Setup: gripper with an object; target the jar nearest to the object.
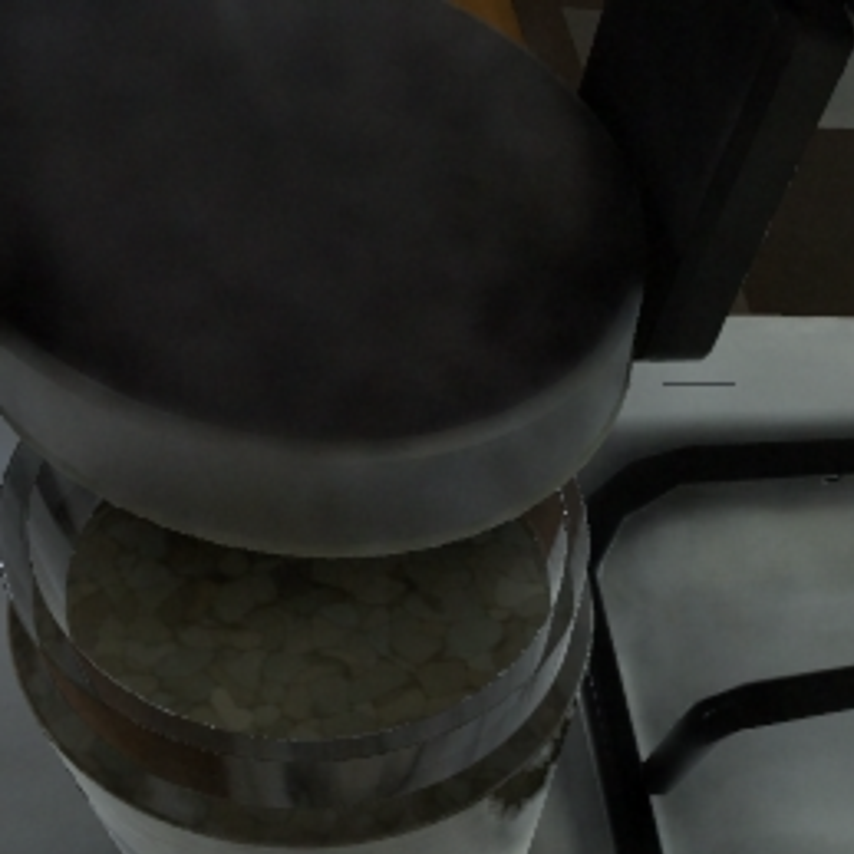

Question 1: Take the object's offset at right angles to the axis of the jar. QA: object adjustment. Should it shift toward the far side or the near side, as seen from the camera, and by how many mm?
Near side, 17 mm

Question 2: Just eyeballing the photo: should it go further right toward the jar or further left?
It should go further left.

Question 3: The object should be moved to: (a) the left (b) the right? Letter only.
a
